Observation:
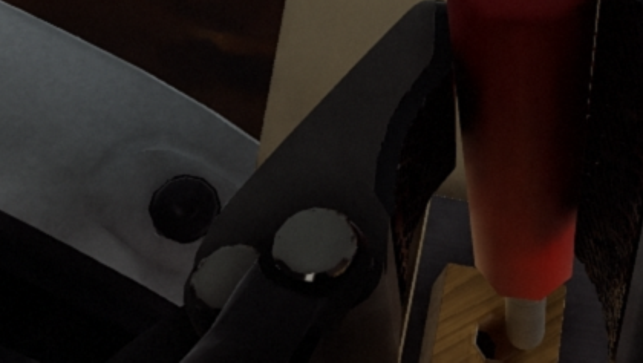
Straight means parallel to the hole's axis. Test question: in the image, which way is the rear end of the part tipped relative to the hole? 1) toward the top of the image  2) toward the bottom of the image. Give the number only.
1

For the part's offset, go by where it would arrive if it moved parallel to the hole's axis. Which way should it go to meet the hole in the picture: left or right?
Left

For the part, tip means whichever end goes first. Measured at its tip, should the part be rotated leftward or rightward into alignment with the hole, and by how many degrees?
Leftward, 11°

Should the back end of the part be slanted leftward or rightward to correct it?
It should be slanted rightward.
